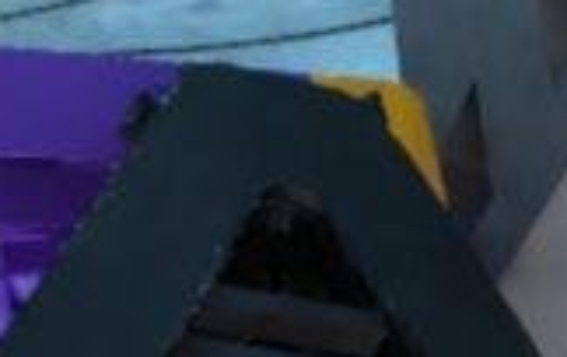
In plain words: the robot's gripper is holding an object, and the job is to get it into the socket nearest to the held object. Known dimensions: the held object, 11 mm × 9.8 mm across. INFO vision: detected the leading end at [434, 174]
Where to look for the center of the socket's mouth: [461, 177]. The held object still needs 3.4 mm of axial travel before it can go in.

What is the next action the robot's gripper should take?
Tilt the object's tail end 3° toward the top of the picture and 3° away from the viewer, pivoting on its leading end. Move the object 3.0 mm away from the viewer. Then slide it straight in.
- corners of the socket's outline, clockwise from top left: [475, 79], [493, 197], [448, 276], [433, 159]
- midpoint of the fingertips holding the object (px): [257, 121]
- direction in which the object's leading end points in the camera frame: [0.98, 0.09, 0.17]
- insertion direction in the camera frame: [0.98, 0.15, 0.12]
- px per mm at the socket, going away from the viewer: 3.9
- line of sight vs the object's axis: 69°
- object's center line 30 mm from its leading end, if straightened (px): [70, 123]
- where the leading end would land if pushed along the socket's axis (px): [473, 179]
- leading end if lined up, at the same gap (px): [422, 172]
